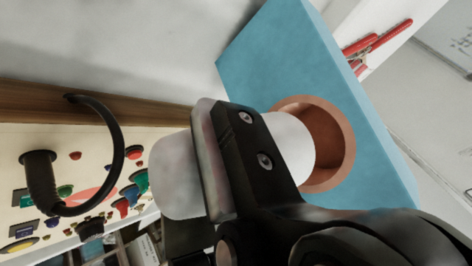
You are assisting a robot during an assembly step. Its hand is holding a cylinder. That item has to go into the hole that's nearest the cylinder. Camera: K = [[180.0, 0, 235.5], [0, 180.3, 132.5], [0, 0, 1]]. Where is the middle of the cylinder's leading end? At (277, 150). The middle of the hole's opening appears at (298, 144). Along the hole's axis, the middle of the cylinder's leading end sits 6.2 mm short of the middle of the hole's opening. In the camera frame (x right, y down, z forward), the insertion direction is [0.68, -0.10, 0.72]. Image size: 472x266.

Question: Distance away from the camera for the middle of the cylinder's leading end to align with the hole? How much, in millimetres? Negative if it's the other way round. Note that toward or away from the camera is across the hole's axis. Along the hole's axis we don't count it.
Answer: -10

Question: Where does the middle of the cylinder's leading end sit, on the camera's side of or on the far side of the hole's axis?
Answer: Far side

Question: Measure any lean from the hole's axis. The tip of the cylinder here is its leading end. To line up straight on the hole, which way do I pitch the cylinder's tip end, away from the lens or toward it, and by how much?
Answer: Away from the lens, 4°

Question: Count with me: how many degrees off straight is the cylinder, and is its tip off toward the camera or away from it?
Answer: 4 degrees, toward the camera.

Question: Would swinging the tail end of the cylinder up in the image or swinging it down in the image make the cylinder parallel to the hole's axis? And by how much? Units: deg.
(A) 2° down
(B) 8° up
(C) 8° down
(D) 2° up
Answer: A

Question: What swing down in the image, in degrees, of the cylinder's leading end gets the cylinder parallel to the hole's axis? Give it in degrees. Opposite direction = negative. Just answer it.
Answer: -2
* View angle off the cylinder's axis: 36°
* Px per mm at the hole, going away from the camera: 1.6
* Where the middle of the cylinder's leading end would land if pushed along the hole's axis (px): (282, 148)
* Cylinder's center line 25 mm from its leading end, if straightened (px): (251, 158)
